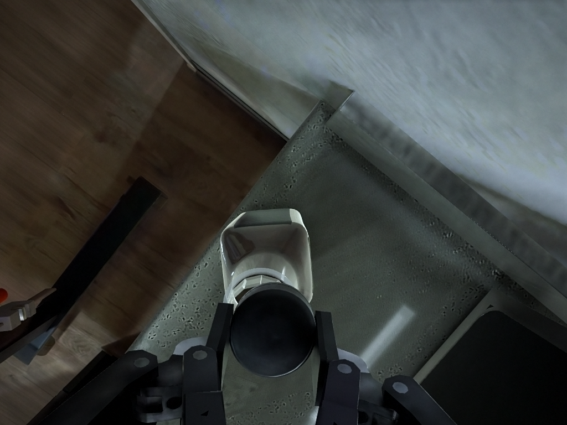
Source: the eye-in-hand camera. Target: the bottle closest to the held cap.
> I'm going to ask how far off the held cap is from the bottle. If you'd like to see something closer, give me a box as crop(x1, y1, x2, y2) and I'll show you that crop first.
crop(170, 225, 370, 425)
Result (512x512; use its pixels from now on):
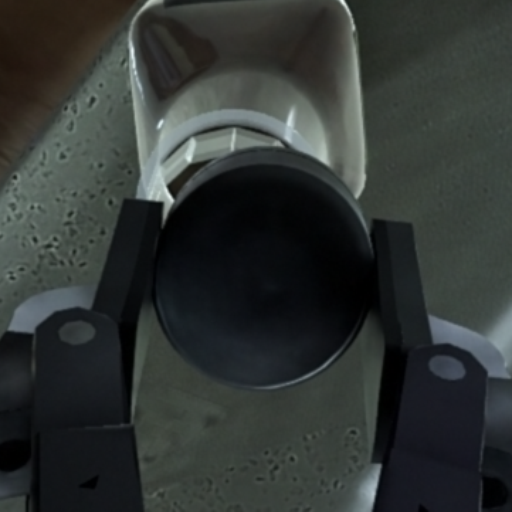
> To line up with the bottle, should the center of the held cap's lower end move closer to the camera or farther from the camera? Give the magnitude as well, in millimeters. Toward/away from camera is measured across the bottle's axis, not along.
1.2 mm closer
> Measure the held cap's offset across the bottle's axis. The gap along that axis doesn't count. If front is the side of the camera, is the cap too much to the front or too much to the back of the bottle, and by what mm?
Too much to the back, 1.2 mm.
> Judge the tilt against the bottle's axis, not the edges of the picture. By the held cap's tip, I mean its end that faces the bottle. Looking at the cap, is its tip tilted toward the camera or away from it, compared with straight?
away
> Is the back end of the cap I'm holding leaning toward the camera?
Yes.
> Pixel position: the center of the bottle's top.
(229, 234)
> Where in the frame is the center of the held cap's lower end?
(264, 250)
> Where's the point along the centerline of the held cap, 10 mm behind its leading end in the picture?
(264, 267)
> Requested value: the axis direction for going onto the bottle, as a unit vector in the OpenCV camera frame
[-0.01, -0.10, 0.99]
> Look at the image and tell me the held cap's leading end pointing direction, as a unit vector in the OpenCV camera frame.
[-0.02, -0.01, 1.00]
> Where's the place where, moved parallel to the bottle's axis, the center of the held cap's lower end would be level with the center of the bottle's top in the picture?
(264, 244)
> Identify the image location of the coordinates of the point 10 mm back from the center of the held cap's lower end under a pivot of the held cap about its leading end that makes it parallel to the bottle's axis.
(263, 272)
